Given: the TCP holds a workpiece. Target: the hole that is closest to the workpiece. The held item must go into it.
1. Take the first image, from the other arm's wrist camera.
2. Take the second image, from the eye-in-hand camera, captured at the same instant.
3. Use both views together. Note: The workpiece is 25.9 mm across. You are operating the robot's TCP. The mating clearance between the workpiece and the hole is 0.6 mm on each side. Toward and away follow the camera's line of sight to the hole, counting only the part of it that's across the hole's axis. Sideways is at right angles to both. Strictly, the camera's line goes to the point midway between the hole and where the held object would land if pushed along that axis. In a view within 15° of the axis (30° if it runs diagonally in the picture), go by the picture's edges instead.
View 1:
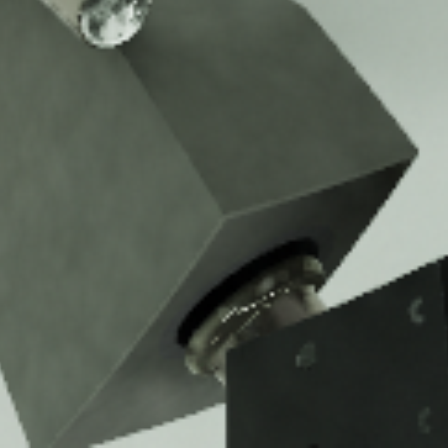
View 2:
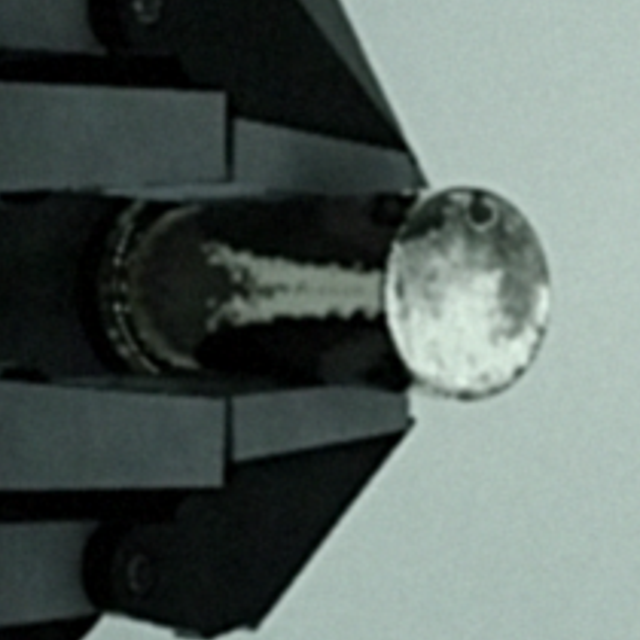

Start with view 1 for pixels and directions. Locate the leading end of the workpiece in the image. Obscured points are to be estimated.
(248, 307)
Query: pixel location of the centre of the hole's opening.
(249, 295)
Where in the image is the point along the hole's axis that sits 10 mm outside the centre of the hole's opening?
(274, 342)
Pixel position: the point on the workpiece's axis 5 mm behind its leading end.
(263, 329)
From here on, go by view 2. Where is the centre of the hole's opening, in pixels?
(169, 287)
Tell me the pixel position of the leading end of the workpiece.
(181, 286)
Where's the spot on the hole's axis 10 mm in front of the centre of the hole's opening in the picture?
(205, 293)
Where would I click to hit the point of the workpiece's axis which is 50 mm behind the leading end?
(386, 292)
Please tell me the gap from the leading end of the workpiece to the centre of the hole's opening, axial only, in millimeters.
1.6 mm
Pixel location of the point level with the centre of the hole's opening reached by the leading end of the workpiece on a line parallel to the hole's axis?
(175, 285)
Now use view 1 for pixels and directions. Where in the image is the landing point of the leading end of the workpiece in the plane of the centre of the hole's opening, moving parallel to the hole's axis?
(244, 300)
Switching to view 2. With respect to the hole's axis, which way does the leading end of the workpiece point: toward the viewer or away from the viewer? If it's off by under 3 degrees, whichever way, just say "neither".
away
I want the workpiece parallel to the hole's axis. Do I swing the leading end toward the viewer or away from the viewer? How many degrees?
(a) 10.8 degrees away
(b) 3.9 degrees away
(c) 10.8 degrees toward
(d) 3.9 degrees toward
d
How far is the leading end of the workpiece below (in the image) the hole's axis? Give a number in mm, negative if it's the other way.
-0.4
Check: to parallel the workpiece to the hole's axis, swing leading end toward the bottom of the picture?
no
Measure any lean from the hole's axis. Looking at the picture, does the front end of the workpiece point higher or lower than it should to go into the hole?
lower
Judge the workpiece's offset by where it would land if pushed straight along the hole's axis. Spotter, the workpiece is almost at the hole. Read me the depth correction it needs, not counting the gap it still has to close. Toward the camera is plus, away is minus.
+1.0 mm
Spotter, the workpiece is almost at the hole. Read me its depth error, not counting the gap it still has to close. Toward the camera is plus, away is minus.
-1.0 mm
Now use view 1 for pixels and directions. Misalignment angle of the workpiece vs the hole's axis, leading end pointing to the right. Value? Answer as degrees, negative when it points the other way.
-4.0
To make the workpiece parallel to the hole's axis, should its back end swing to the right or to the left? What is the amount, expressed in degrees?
left, 4.0 degrees
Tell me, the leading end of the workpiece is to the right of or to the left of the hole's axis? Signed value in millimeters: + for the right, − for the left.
-1.0
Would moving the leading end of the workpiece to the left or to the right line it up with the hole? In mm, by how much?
right, 1.0 mm
